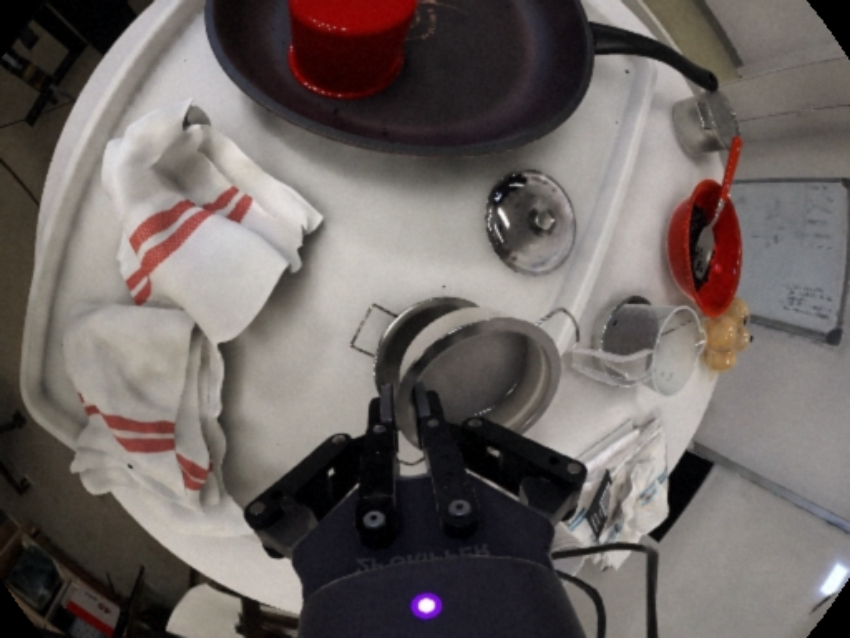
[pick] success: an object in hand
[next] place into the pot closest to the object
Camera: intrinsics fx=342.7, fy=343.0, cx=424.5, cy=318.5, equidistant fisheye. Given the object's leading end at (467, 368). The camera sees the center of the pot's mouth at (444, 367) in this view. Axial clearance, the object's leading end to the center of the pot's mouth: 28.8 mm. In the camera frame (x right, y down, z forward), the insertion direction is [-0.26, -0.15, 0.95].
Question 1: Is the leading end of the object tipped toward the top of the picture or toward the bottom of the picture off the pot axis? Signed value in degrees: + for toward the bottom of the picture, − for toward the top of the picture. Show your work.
Leading end at (467, 368)
30 mm back along its center line: (484, 398)
If it were straight, that would be at (487, 384)
The difference has a component of 15.3 px toward the bottom of the picture
At about 1.71 px/mm, that's 15.3 / 1.71 = 8.9 mm
Its back end leans asin(8.9 / 30) = 17° that way, so its leading end points toward the top of the picture
=> -17

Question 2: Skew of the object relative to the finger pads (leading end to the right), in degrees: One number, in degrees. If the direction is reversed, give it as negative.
-6

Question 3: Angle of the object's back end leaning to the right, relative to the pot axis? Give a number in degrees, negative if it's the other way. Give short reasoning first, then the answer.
Leading end at (467, 368)
30 mm back along its center line: (484, 398)
If it were straight, that would be at (487, 384)
The difference has a component of 1.4 px to the left
At about 1.68 px/mm, that's 1.4 / 1.68 = 0.8 mm
Its back end leans asin(0.8 / 30) = 2° that way, so its leading end points to the right
=> -2

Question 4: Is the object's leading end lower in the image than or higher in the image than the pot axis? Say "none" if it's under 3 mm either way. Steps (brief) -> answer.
Leading end at (467, 368), pot at (444, 367)
Gap along the axis ≈ 28.8 mm
Pushed straight in, it lands at (451, 356)
Its miss has a component of 10.4 px toward the top of the picture
Scale that way ≈ 1.38 px/mm
Offset = 10.4 / 1.38 = 7.5 mm
=> higher
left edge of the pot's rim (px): (382, 372)
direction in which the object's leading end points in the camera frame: [-0.22, -0.44, 0.87]
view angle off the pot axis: 25°
